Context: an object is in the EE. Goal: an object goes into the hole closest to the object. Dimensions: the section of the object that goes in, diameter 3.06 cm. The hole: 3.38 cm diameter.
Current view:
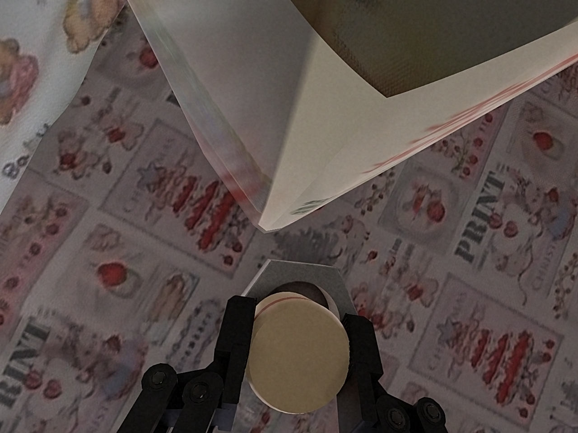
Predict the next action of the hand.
Shift the object 5.5 mm right and 1.5 mm up in the image. Then guide it straight in.
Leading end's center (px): (286,332)
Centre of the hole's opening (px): (298,324)
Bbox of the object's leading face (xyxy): [245, 291, 325, 374]
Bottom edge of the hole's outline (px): (298,369)
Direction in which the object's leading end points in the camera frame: [-0.13, 0.13, 0.98]
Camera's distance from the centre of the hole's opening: 13.0 cm
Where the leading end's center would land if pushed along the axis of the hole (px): (284,328)
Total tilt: 1.7°
